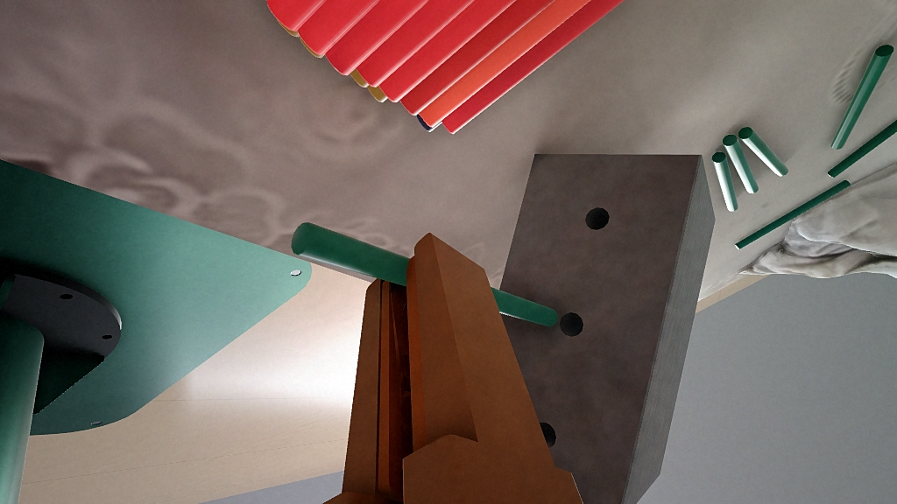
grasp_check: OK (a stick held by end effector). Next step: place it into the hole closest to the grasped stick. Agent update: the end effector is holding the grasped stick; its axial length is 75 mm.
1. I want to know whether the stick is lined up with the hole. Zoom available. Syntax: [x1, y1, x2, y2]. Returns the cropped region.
[510, 250, 630, 370]
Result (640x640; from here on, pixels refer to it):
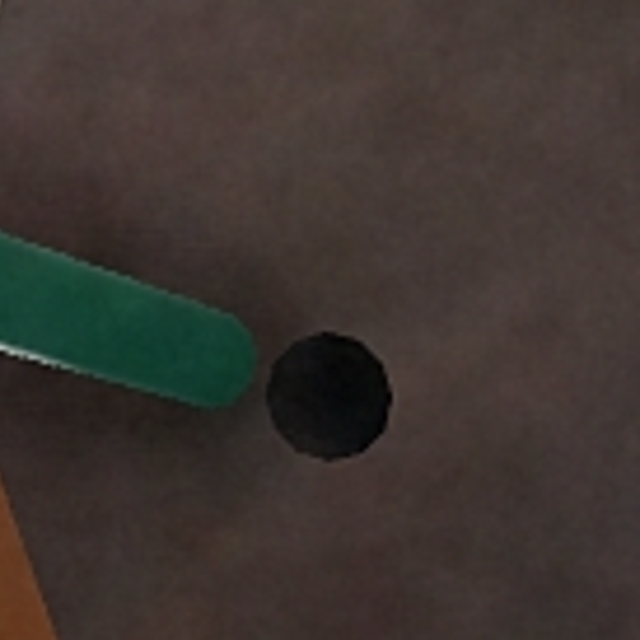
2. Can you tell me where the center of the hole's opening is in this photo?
[327, 396]
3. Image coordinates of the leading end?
[214, 360]
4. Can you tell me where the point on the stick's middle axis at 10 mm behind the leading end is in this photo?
[117, 329]
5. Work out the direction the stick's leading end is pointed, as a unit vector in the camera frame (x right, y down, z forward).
[0.65, 0.27, 0.71]
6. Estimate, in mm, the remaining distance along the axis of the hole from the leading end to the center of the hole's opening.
0.6 mm
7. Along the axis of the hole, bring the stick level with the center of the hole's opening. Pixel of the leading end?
[218, 361]
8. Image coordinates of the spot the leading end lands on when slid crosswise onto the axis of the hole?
[324, 395]
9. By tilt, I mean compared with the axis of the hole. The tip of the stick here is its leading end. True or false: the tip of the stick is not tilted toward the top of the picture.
True
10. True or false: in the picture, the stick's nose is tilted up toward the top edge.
False
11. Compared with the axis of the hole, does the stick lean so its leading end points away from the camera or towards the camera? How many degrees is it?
5 degrees towards
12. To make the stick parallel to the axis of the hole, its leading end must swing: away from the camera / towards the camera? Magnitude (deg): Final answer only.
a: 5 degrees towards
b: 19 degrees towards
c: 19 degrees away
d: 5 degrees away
d
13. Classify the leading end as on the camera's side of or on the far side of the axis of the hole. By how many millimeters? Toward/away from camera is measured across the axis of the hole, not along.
5.9 mm to the far side
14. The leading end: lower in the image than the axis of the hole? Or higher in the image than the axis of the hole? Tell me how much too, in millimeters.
0.4 mm higher
